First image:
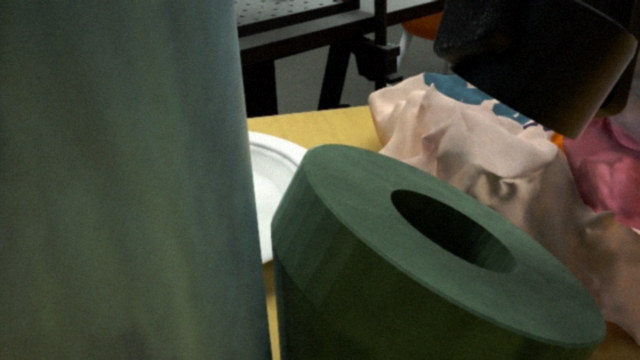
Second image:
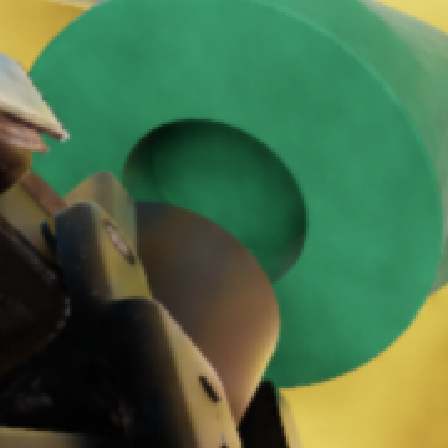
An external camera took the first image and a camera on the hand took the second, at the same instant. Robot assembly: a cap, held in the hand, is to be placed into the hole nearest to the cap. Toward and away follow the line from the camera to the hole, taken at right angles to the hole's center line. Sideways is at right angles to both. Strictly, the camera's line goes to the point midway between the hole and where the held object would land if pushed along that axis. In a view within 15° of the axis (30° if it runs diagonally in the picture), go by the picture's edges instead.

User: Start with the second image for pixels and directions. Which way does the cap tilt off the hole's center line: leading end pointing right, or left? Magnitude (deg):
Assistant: Left, 1 degree

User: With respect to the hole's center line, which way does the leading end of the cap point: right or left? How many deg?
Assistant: Left, 1 degree

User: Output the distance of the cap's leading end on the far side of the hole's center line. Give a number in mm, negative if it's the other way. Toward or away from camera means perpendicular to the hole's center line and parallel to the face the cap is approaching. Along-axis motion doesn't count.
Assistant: -6

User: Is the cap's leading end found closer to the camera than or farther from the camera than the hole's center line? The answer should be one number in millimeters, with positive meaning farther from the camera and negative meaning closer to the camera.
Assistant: -6
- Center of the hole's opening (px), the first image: (453, 228)
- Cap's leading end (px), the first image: (511, 103)
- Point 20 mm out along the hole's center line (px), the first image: (493, 165)
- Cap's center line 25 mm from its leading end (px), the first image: (568, 16)
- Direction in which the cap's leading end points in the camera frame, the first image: [-0.47, 0.83, 0.31]
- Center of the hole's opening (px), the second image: (211, 209)
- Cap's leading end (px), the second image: (168, 301)
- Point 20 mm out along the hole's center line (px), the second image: (173, 264)
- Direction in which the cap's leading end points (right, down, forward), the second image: [0.42, -0.60, 0.68]
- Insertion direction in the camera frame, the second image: [0.43, -0.58, 0.69]
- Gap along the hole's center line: 36 mm
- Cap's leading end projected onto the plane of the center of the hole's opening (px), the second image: (237, 195)
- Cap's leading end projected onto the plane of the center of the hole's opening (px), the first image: (442, 215)
